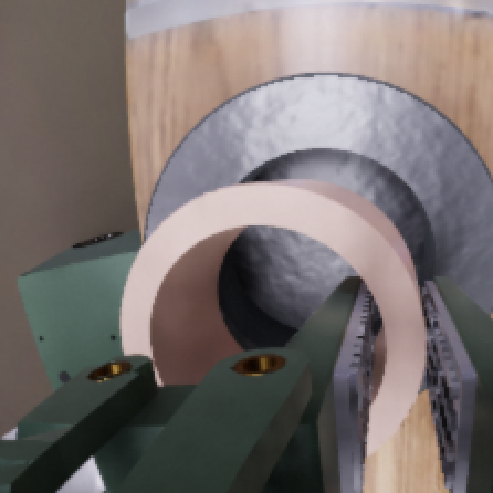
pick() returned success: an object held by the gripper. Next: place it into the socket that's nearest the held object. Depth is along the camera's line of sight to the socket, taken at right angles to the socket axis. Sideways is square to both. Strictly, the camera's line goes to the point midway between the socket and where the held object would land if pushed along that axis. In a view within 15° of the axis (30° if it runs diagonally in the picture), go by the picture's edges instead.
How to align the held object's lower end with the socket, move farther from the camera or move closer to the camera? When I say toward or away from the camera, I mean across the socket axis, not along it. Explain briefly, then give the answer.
Leading end at (300, 295), socket at (319, 263)
Gap along the axis ≈ 9.9 mm
Pushed straight in, it lands at (303, 286)
Its miss has a component of 26.7 px farther from the camera
Scale that way ≈ 2.66 px/mm
Offset = 26.7 / 2.66 = 10.0 mm
Answer: closer
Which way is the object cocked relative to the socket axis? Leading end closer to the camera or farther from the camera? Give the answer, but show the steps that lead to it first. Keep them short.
Leading end at (300, 295)
30 mm back along its center line: (279, 324)
If it were straight, that would be at (287, 332)
The difference has a component of 4.8 px closer to the camera
At about 3.24 px/mm, that's 4.8 / 3.24 = 1.5 mm
Its rear end leans asin(1.5 / 30) = 3° that way, so its leading end points farther from the camera
Answer: farther
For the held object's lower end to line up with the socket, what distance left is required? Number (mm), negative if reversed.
-3.1
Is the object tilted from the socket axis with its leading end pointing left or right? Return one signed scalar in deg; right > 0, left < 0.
5
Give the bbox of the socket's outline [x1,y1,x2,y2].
[208, 147, 435, 364]
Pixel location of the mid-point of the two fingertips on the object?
(397, 320)
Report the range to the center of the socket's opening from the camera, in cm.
16.0 cm
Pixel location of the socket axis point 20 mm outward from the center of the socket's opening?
(314, 280)
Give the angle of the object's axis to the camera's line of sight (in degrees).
19 degrees
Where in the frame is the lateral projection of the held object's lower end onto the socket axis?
(317, 271)
